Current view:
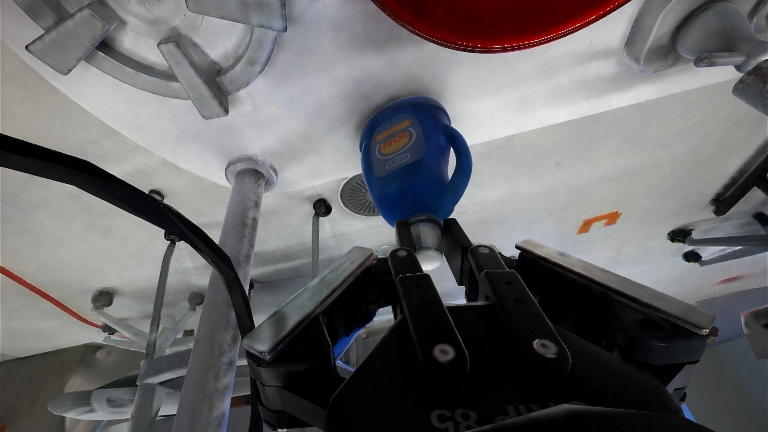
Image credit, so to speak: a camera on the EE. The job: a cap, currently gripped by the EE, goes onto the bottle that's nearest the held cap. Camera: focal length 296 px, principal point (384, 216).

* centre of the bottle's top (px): (420, 223)
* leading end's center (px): (422, 229)
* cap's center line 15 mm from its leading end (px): (424, 247)
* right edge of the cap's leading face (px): (443, 225)
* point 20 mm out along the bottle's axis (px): (427, 251)
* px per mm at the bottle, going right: 1.6
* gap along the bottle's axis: 0.49 cm
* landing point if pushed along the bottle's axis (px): (420, 222)
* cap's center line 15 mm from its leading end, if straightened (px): (427, 250)

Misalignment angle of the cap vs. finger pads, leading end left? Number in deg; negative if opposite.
-4

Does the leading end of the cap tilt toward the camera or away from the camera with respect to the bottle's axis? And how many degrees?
away, 12°

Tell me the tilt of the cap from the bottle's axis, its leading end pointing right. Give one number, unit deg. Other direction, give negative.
4

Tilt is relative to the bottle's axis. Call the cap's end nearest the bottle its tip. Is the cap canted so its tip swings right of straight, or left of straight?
Right
